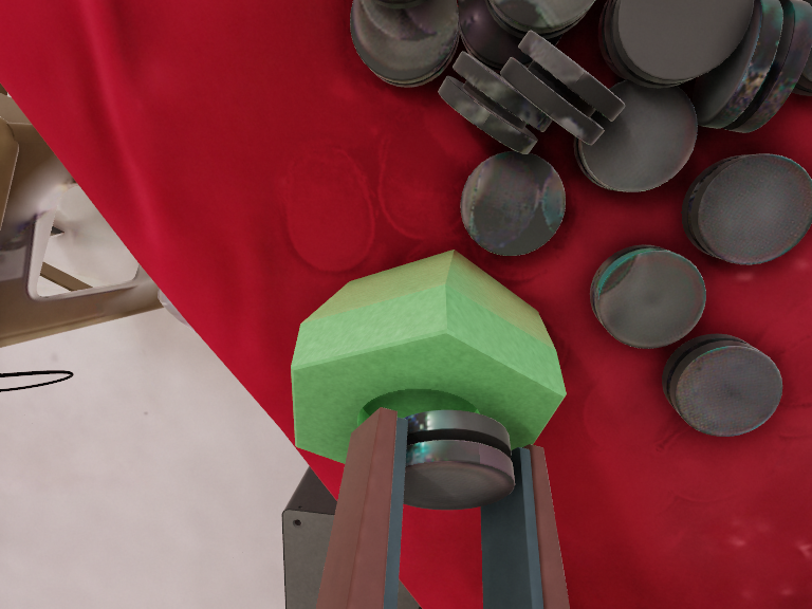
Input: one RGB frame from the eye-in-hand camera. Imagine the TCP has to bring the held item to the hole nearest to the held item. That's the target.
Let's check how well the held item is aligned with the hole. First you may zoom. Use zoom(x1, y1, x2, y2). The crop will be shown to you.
zoom(310, 279, 640, 609)
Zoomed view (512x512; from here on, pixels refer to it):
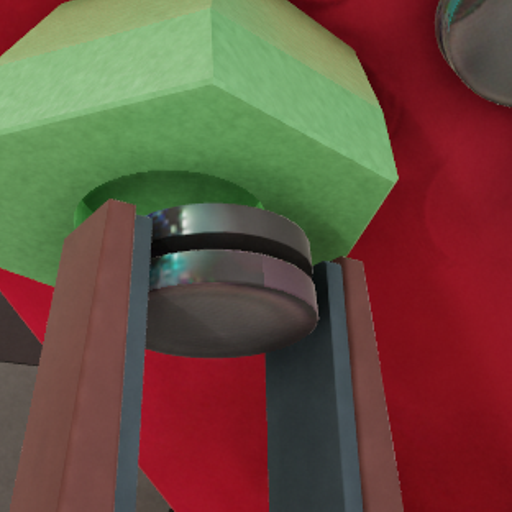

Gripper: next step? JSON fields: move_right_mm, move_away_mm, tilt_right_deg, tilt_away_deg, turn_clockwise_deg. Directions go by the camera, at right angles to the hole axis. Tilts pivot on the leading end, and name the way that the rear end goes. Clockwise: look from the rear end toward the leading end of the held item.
{"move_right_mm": -7.1, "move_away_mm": 6.0, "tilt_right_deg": 0, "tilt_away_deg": -3, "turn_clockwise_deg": 0}

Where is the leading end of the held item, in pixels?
(210, 249)

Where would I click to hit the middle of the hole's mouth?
(170, 225)

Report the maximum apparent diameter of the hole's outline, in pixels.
193 px

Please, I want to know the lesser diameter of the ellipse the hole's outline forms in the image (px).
100 px

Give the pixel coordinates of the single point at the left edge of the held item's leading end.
(113, 249)

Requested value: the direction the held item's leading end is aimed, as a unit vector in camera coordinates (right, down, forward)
[0.02, -0.76, 0.65]

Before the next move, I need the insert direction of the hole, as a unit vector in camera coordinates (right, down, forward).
[0.02, -0.72, 0.69]

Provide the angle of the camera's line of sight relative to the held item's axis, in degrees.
65°

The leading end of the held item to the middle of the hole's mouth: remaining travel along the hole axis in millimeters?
8 mm
